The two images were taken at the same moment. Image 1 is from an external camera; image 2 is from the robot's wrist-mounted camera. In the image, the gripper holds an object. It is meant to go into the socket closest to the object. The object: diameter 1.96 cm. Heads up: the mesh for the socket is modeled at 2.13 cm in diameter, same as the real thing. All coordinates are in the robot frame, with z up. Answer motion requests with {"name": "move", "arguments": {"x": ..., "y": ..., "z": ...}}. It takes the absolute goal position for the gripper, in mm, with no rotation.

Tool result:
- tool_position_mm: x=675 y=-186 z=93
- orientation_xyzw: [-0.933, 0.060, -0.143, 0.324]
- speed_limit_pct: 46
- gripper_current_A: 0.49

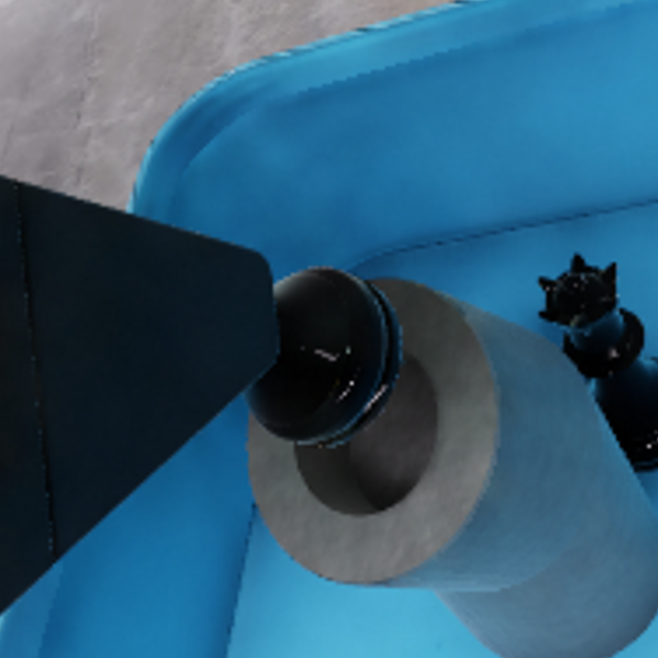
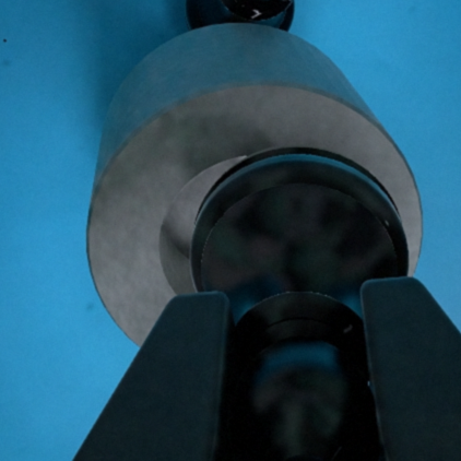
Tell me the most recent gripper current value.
0.49 A

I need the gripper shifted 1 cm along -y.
{"name": "move", "arguments": {"x": 675, "y": -196, "z": 93}}
